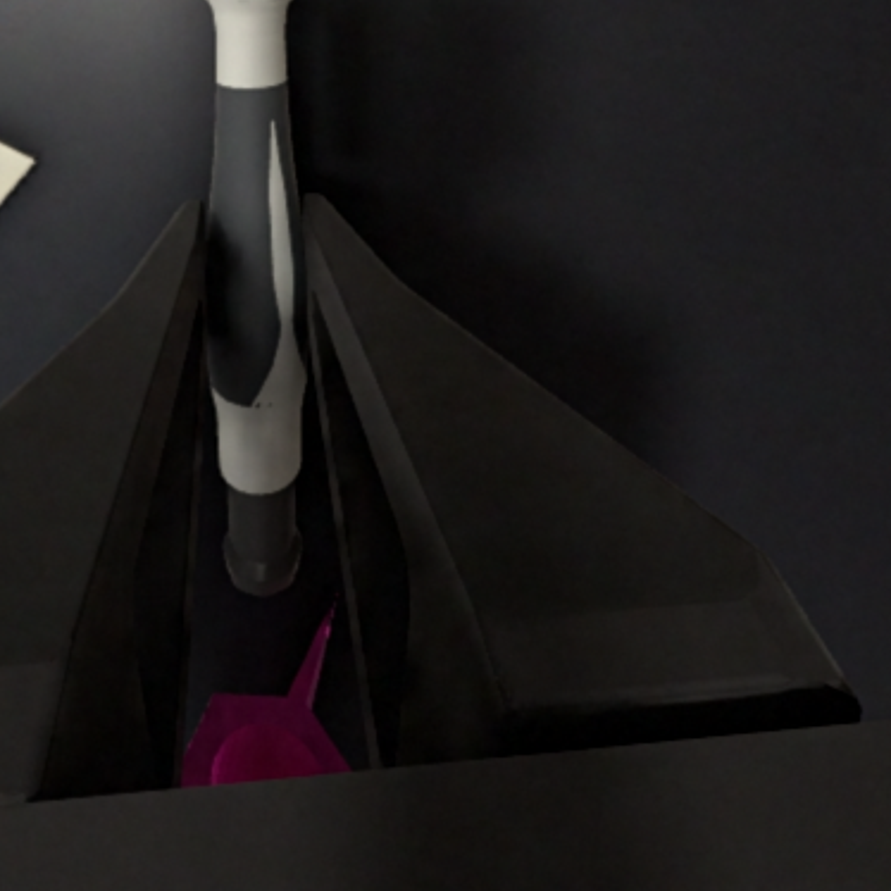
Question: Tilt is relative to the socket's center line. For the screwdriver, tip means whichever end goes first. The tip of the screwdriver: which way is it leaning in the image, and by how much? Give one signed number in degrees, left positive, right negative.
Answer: -13°
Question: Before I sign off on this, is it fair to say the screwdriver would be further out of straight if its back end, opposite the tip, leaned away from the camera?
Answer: No
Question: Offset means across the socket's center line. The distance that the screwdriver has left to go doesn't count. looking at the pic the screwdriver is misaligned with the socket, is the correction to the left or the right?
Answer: to the right
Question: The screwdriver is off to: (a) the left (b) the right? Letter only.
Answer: a
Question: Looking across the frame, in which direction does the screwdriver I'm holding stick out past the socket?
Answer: To the left.
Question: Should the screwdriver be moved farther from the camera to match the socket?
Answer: No
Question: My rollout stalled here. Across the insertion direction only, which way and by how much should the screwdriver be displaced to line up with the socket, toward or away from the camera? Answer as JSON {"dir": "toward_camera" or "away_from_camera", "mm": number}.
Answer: {"dir": "toward_camera", "mm": 20}
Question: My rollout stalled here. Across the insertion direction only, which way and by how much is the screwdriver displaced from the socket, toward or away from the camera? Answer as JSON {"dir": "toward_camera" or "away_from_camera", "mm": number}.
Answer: {"dir": "away_from_camera", "mm": 20}
